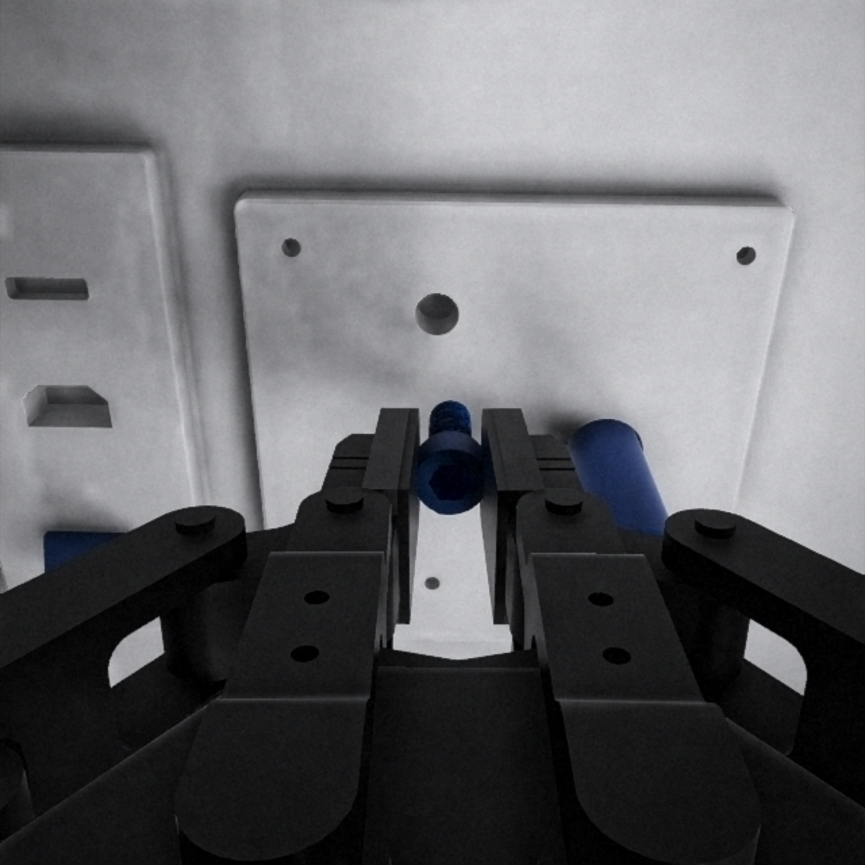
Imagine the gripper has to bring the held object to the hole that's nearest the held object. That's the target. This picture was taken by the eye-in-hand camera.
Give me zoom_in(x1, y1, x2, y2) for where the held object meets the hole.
zoom_in(270, 220, 590, 540)
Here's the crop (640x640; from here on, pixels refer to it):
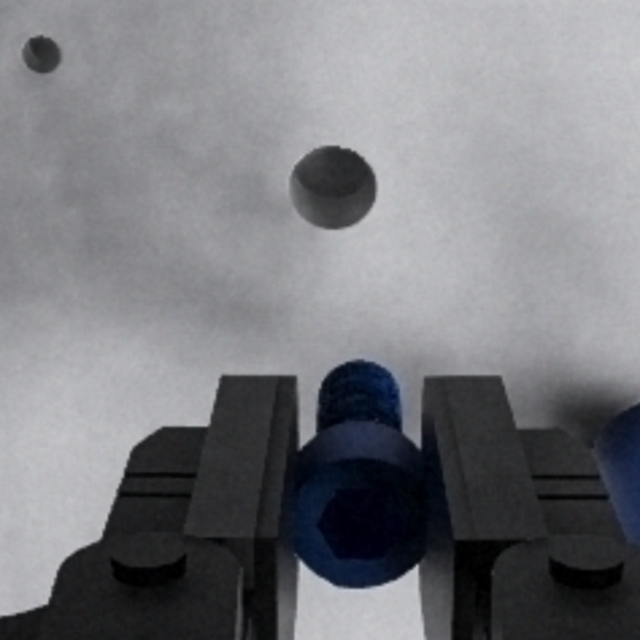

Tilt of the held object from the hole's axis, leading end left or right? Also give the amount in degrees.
0°

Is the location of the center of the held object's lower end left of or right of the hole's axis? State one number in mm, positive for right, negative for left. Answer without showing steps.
3

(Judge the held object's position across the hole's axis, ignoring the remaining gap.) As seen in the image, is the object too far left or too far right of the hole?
Too far right

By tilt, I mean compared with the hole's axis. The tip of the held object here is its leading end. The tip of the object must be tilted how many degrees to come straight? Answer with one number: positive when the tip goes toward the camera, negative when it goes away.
+5°

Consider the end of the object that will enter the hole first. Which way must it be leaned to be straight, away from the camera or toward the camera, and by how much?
Toward the camera, 5°

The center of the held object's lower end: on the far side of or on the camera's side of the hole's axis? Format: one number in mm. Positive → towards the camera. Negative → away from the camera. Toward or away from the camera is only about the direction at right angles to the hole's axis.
-17

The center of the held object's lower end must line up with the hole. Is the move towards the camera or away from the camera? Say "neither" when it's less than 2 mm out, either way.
towards

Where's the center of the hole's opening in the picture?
[332, 188]

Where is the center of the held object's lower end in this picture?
[359, 397]

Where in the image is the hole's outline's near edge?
[332, 147]

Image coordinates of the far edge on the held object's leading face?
[358, 435]

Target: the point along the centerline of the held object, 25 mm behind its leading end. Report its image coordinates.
[360, 507]

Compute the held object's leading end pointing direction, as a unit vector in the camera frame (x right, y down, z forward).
[0.01, -0.40, 0.92]

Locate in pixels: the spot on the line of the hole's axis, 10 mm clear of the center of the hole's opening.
[331, 224]

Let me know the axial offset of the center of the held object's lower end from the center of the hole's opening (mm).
14 mm

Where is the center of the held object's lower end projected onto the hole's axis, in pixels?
[331, 241]

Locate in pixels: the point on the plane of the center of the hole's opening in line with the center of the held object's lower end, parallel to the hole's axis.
[358, 336]
